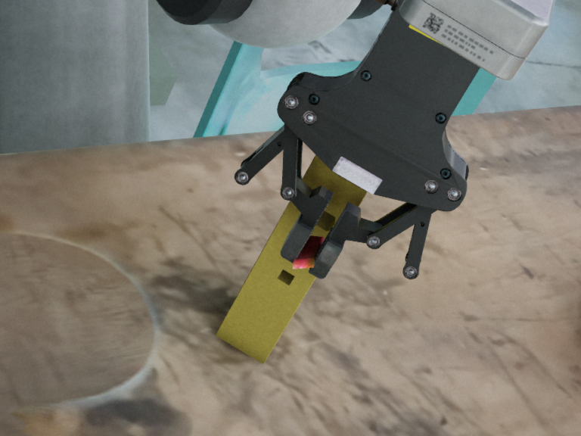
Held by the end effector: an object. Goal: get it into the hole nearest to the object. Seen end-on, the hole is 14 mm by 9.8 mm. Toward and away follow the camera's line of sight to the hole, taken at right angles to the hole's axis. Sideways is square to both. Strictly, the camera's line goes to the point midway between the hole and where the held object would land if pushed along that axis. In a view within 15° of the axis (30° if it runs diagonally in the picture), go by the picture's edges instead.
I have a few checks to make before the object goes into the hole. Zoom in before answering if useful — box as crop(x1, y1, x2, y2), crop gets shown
crop(260, 180, 370, 290)
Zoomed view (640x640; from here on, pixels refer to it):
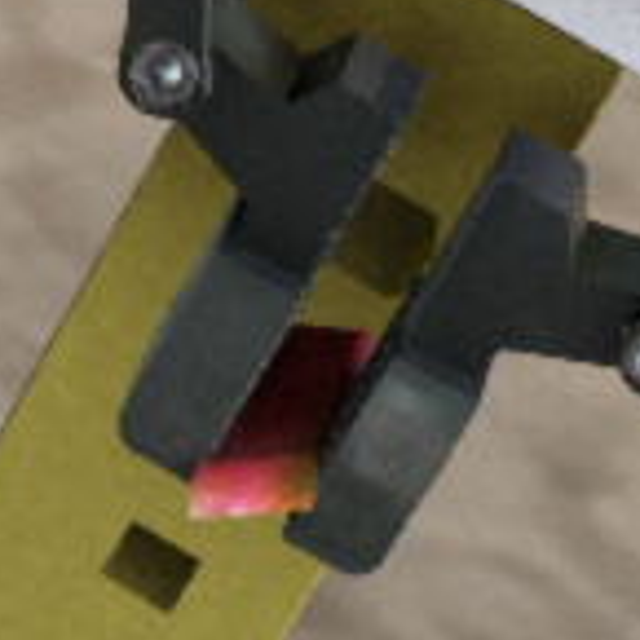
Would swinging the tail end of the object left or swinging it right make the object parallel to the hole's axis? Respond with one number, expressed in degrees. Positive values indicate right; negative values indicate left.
-4.4
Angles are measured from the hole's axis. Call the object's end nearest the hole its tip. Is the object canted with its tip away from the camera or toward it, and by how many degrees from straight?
Tip away from the camera, 7.7°
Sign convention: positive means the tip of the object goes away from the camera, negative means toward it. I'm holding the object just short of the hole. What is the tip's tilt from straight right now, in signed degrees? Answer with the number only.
7.7
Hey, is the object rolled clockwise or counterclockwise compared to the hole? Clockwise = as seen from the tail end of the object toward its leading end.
counterclockwise
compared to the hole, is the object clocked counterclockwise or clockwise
counterclockwise
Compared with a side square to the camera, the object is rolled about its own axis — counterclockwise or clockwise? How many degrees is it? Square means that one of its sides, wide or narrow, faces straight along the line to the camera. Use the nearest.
19.2 degrees counterclockwise
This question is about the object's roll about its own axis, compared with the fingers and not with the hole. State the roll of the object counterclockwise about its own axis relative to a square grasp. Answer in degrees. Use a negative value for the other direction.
+26.3
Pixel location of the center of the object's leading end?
[320, 341]
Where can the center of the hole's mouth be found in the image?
[352, 221]
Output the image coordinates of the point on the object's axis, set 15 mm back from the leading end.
[282, 431]
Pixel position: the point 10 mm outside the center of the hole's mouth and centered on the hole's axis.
[312, 285]
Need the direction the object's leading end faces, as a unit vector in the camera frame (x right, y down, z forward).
[0.21, -0.46, 0.86]
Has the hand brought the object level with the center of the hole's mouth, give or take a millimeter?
no
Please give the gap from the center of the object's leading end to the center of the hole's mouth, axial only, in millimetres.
15.9
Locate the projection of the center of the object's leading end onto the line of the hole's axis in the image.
[288, 323]
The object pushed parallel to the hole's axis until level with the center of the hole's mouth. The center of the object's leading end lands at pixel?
[384, 238]
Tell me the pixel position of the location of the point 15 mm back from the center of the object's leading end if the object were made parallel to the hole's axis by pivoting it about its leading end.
[258, 442]
